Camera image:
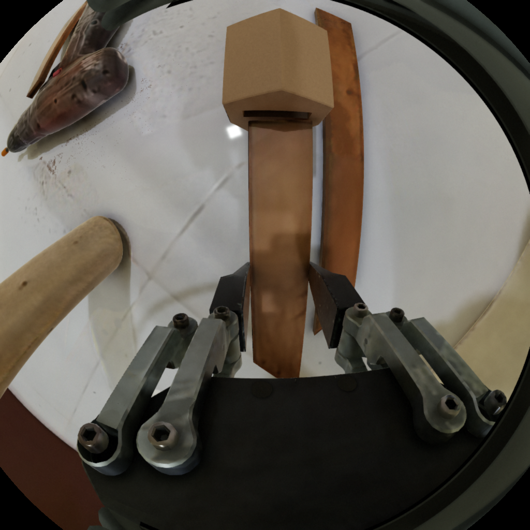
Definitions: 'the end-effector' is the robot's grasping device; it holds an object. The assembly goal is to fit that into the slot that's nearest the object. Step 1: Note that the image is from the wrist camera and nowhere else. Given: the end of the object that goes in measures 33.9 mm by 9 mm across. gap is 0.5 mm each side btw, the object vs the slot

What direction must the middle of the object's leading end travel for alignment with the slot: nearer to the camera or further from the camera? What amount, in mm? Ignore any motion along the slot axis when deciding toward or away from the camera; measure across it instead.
6 mm nearer

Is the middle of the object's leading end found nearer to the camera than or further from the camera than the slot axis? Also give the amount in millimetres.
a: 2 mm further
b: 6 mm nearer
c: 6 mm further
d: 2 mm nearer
c

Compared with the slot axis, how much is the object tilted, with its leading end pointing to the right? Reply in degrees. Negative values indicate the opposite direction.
-0.4

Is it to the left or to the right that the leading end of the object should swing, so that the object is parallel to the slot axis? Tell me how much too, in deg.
0.4° right

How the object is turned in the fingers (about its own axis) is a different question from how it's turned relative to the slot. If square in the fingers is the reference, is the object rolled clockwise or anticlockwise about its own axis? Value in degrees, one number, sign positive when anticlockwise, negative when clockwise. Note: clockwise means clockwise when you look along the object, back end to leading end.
-0.4

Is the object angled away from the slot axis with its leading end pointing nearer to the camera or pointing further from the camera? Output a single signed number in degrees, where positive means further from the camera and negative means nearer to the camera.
-1.3

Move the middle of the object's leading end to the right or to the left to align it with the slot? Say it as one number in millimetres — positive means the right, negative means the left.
-2

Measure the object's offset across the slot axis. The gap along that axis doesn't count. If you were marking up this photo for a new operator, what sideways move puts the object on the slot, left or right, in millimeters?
Left, 2 mm
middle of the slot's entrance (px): (276, 113)
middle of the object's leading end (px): (280, 120)
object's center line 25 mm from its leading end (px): (280, 164)
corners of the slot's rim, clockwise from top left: (242, 110), (312, 112), (308, 118), (243, 117)
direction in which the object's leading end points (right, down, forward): [-0.01, -0.95, -0.32]
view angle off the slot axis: 69.4°
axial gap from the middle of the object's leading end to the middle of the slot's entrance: 2 mm
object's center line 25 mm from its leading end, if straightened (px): (280, 164)
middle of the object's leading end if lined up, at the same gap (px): (276, 117)
